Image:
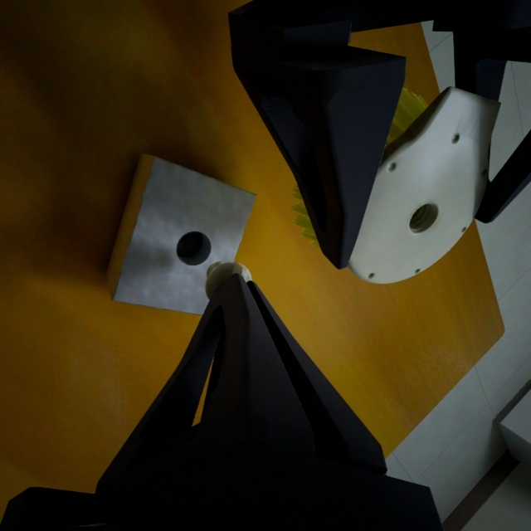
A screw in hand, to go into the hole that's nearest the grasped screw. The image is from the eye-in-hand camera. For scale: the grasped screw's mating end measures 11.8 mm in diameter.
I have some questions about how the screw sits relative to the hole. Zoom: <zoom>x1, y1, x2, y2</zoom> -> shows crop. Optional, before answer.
<zoom>150, 200, 250, 300</zoom>
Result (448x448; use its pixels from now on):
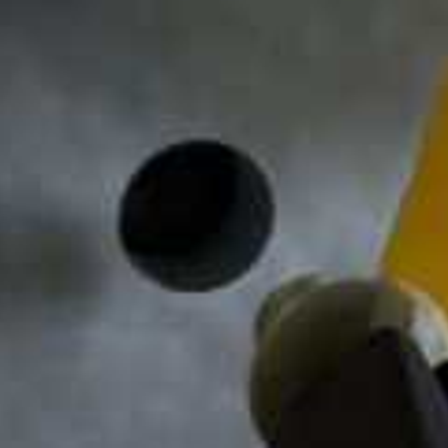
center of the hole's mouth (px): (197, 217)
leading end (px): (307, 323)
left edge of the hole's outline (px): (117, 228)
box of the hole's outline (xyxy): [117, 139, 274, 293]
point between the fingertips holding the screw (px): (382, 380)
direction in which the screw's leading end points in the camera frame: [-0.41, -0.34, 0.85]
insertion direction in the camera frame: [-0.44, -0.30, 0.85]
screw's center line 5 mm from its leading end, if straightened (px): (324, 339)
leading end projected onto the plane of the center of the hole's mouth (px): (250, 270)
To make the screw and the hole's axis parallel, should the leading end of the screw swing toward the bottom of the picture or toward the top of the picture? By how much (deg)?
2 degrees down
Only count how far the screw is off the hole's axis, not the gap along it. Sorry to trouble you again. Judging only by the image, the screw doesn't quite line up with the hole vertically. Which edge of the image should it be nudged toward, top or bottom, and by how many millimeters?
Top, 6.7 mm
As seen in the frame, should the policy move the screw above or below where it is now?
Above
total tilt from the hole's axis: 3 degrees
